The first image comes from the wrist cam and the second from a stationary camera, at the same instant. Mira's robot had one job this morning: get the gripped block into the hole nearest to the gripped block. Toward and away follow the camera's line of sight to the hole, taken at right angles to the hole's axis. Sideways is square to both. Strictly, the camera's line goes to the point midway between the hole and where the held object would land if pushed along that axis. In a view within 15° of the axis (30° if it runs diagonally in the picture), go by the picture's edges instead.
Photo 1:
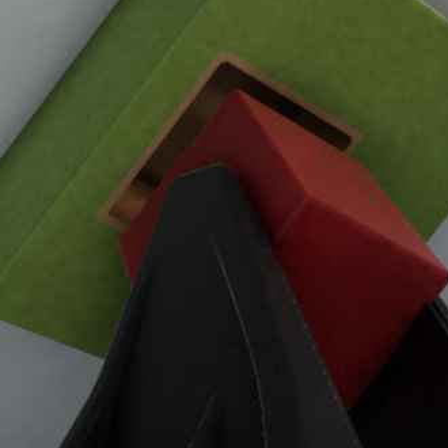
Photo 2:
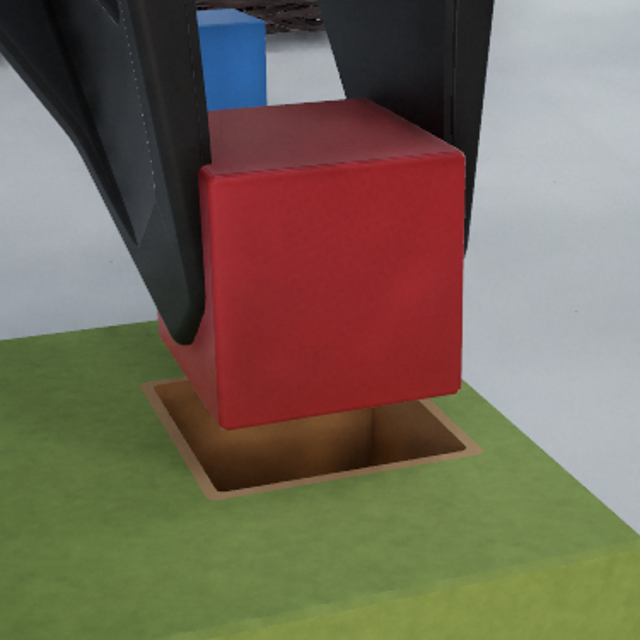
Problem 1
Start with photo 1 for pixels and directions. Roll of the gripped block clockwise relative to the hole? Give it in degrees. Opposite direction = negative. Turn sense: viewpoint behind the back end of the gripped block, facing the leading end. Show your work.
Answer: Across its leading end, its midline runs from (187, 273) to (300, 125)
Matched to the hole, that would run from (187, 273) to (300, 124)
So it's rolled about 0°
Final answer: 0
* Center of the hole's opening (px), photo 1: (235, 174)
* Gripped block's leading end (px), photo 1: (243, 199)
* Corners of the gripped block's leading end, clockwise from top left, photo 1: (233, 84), (361, 162), (252, 303), (115, 240)
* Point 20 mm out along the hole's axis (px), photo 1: (276, 252)
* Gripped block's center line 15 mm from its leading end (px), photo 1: (276, 261)
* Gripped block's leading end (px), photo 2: (303, 365)
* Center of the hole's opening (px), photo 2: (302, 416)
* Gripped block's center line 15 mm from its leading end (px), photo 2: (301, 246)
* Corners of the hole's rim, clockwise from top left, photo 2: (151, 385), (371, 353), (469, 449), (218, 493)
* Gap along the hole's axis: 6.4 mm
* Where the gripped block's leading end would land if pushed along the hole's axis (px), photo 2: (304, 413)
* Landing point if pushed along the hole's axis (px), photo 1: (231, 176)
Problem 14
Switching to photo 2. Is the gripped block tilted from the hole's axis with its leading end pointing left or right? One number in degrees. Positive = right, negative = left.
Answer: 0
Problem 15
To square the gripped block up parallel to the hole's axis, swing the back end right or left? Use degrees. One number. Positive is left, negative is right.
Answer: 0
